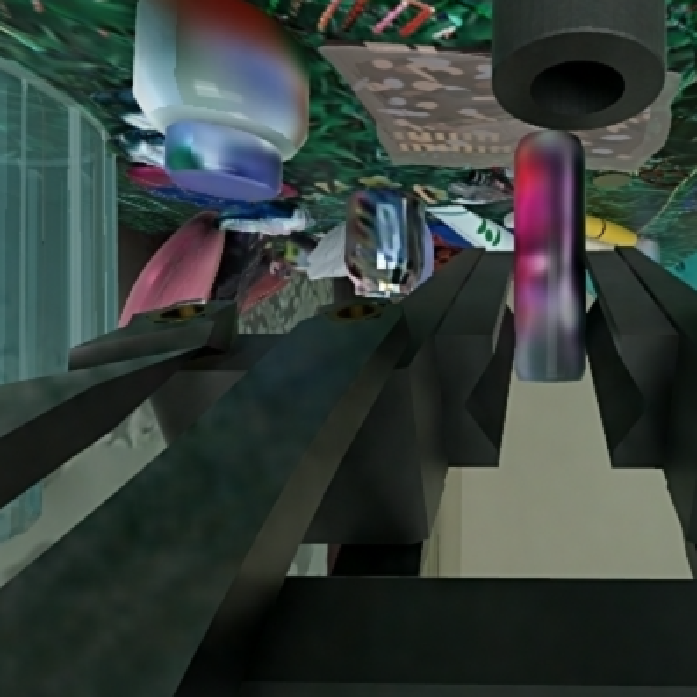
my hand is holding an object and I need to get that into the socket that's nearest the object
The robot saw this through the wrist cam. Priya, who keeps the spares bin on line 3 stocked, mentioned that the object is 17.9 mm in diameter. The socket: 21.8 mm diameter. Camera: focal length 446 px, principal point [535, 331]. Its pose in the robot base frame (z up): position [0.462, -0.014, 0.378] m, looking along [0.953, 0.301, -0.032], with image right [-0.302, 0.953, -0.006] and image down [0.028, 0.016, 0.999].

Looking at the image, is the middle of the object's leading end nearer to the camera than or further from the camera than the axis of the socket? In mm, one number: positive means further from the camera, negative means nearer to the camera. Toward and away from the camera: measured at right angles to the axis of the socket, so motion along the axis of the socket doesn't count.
9.5

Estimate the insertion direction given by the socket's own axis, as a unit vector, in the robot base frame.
[0.00, 0.00, -1.00]

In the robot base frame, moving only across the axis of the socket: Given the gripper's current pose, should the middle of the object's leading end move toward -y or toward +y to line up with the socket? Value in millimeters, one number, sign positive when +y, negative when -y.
2.7

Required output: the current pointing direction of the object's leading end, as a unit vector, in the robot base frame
[0.01, -0.01, -1.00]

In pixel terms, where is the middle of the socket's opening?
[577, 90]

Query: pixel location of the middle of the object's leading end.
[549, 145]

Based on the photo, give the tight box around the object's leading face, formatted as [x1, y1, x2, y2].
[516, 128, 583, 159]

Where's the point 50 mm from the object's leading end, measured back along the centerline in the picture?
[550, 343]

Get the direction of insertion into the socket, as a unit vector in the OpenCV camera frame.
[0.01, -1.00, 0.03]

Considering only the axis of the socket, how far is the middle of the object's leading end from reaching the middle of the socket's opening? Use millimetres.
8.3 mm

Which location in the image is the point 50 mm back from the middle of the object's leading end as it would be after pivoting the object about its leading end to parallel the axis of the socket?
[548, 343]
